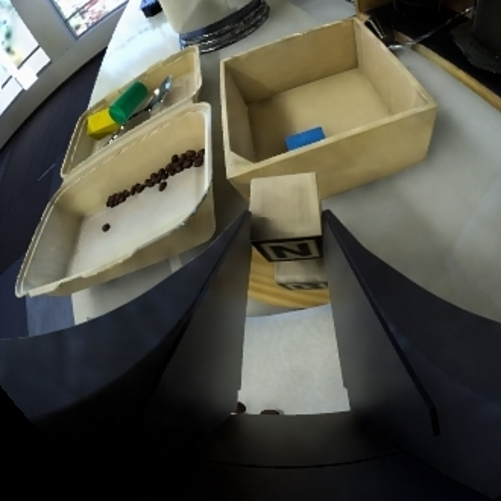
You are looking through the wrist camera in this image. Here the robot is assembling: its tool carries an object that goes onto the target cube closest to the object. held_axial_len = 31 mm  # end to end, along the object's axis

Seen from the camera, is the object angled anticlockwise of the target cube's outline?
Yes
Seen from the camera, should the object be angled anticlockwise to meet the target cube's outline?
No
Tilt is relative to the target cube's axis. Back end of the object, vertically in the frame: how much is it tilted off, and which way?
4°, up
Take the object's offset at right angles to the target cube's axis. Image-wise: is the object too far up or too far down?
Too far up
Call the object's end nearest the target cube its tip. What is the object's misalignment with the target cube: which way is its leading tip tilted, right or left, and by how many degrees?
Left, 5 degrees
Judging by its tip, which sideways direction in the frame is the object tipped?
Left
